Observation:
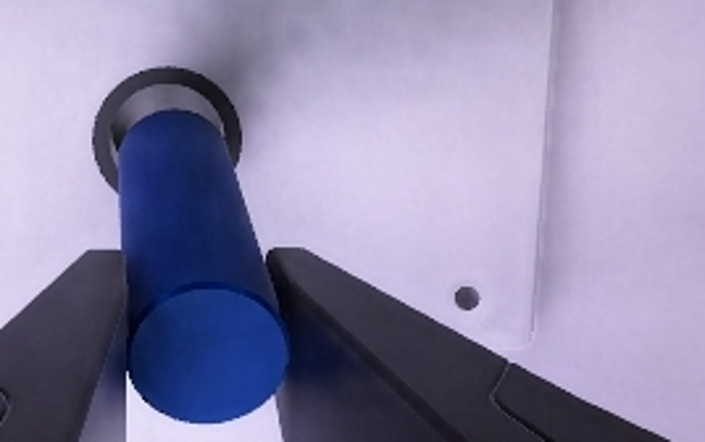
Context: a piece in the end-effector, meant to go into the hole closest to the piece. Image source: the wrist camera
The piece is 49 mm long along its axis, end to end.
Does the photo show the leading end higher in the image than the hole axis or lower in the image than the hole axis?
Lower
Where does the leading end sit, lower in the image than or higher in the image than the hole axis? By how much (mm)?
Lower, 2.0 mm
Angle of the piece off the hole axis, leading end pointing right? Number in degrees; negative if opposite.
-3
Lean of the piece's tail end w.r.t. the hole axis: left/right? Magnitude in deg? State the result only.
Right, 3 degrees
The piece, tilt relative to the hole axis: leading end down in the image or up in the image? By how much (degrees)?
Up, 8 degrees
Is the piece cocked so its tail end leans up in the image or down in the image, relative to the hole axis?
Down
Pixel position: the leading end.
(172, 159)
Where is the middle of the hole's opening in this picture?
(166, 140)
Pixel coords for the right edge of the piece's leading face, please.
(228, 159)
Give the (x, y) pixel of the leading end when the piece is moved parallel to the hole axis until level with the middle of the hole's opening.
(172, 153)
